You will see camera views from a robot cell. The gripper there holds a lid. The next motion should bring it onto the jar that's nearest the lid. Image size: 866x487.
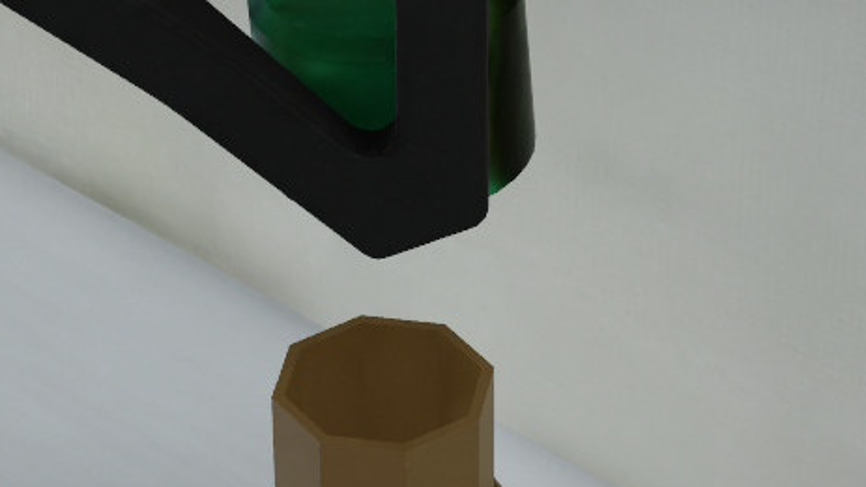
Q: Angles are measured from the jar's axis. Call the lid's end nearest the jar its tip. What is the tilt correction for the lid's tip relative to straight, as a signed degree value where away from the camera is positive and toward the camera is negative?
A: +3.8°

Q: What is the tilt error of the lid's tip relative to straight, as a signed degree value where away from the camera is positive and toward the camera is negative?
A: -3.8°

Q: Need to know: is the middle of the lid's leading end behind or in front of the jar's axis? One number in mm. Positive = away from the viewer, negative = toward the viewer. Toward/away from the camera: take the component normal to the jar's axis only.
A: 3.4

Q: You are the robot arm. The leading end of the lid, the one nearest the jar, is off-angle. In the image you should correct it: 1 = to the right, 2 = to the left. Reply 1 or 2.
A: 2

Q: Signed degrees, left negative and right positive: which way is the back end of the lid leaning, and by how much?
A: -3.2°
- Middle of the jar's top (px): (382, 381)
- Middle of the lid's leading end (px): (400, 147)
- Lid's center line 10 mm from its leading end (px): (393, 72)
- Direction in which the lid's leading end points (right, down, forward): [0.08, 0.83, 0.55]
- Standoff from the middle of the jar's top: 31.2 mm
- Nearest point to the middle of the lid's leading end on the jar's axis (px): (375, 165)
